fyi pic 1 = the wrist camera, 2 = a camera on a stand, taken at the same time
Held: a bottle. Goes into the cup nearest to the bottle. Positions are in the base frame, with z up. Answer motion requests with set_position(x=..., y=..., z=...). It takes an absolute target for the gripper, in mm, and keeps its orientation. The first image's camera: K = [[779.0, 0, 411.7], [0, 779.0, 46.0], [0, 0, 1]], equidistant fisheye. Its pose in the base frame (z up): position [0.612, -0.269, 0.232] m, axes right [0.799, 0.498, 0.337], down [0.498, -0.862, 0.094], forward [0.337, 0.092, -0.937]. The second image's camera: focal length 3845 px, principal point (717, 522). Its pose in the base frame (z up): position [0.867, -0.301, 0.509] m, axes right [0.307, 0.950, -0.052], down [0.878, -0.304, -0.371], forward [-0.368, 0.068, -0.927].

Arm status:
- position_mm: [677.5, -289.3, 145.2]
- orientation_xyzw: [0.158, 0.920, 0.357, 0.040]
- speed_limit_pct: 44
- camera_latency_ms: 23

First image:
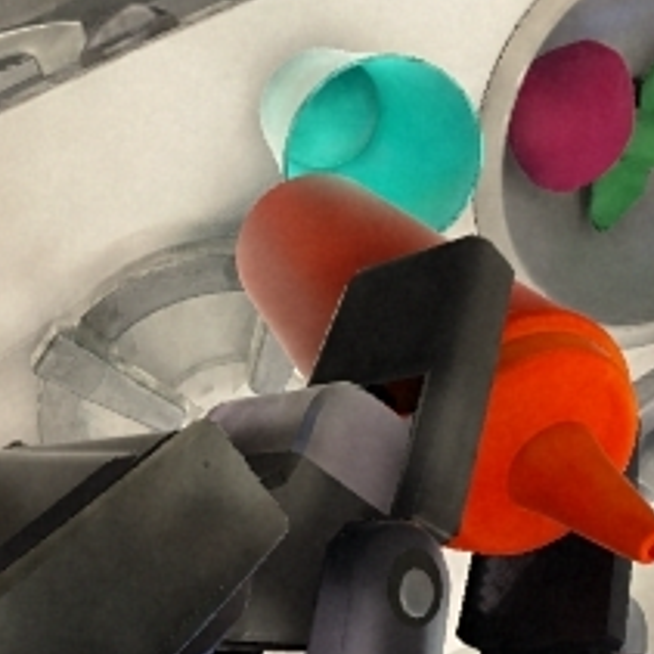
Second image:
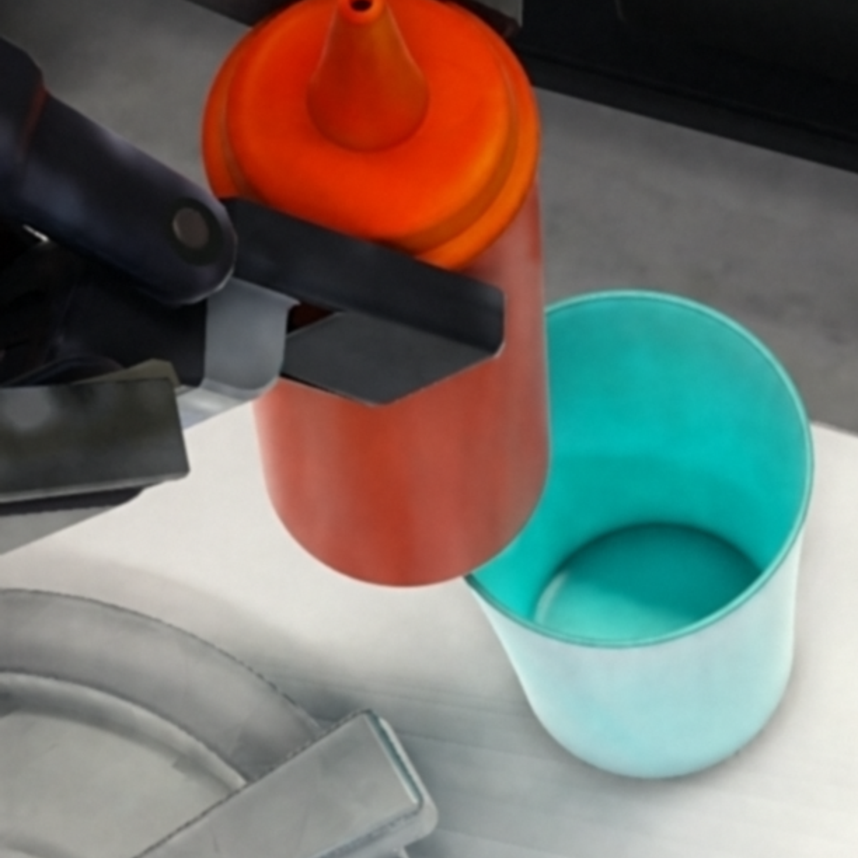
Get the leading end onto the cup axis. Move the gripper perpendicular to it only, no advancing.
set_position(x=684.4, y=-264.4, z=145.2)
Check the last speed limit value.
44%
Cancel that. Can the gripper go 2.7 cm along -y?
set_position(x=677.5, y=-316.3, z=145.2)
